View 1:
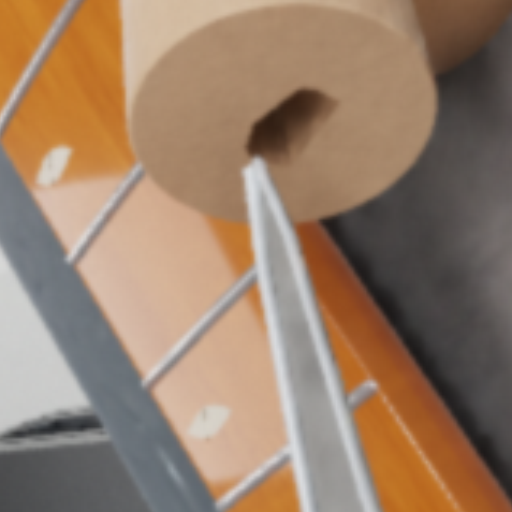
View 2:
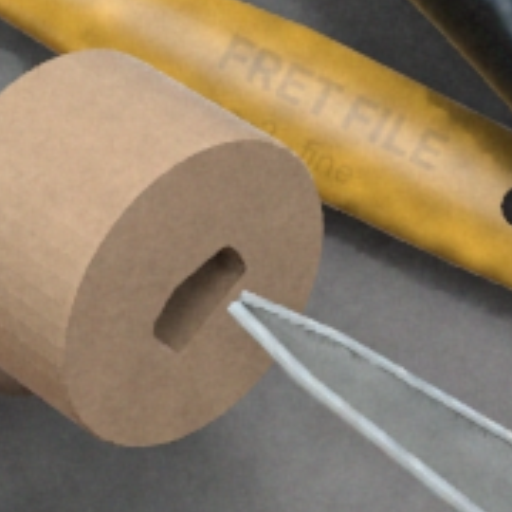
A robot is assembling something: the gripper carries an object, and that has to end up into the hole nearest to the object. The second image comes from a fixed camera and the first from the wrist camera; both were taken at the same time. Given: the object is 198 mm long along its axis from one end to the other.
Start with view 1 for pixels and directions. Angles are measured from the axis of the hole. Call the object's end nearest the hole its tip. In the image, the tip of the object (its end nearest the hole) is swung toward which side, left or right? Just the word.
left

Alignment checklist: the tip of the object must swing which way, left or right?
right

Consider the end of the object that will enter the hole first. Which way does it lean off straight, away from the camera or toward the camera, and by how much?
Toward the camera, 3.2°

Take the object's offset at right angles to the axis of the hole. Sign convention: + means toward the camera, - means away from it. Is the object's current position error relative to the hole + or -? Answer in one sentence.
The error is +.

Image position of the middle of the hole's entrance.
x=286, y=126

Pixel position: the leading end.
x=253, y=164

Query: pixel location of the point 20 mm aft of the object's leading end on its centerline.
x=291, y=328

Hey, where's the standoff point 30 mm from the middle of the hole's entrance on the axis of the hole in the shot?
x=325, y=353

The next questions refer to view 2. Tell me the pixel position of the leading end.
x=236, y=301

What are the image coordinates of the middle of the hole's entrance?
x=196, y=296

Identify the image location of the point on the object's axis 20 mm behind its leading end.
x=390, y=406

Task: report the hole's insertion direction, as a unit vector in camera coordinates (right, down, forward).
[-0.57, -0.48, 0.66]

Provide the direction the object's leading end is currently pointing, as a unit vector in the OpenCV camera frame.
[-0.61, -0.52, 0.59]

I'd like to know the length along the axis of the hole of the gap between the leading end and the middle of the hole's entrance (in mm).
9

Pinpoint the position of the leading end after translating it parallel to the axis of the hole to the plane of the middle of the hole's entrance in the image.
x=177, y=263

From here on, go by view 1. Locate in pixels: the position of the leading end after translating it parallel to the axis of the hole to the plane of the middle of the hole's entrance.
x=245, y=105

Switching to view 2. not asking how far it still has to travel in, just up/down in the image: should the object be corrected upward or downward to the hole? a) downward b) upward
a
